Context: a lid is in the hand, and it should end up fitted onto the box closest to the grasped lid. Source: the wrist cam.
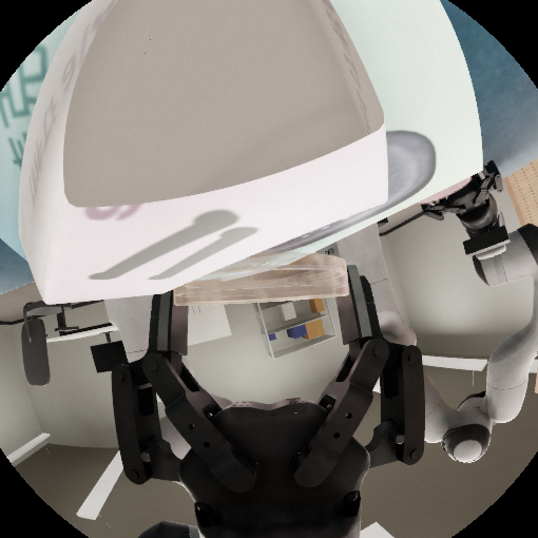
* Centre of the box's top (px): (253, 233)
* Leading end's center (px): (259, 271)
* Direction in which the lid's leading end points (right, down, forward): [-0.06, -0.99, 0.14]
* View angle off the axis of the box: 72°
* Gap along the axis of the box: 10.3 mm
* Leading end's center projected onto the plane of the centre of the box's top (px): (254, 251)
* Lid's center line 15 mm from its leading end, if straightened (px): (268, 301)
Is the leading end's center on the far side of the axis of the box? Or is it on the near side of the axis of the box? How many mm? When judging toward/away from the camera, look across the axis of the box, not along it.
Far side, 29.4 mm
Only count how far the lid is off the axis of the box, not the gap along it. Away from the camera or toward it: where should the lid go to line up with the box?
Toward it
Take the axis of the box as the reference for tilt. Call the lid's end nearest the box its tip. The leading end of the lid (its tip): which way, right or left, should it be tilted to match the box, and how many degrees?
Left, 12°
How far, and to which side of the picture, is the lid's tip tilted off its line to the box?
12° to the right
